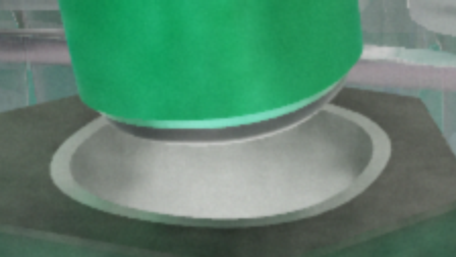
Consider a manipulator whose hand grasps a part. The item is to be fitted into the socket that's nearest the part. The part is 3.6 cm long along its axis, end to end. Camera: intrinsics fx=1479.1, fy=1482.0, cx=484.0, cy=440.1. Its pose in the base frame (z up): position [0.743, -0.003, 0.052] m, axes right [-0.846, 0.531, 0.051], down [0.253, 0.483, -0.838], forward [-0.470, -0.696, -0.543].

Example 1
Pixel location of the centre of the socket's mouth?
(225, 152)

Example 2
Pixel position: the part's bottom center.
(230, 105)

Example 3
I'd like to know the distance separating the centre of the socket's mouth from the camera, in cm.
16.0 cm

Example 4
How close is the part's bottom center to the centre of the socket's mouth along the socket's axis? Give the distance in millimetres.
3.4 mm

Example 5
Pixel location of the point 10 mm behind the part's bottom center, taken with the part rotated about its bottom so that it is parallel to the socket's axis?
(226, 11)

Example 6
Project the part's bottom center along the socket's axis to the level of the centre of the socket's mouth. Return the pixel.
(232, 135)

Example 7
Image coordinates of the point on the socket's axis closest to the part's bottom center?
(224, 121)

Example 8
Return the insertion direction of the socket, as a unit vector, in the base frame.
[0.00, 0.00, -1.00]

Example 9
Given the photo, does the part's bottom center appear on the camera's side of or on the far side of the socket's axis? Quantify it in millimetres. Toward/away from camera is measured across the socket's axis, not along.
far side, 4.6 mm

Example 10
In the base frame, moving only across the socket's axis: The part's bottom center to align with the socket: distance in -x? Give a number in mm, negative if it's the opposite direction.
-2.5

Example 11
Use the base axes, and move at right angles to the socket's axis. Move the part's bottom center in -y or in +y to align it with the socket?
+y
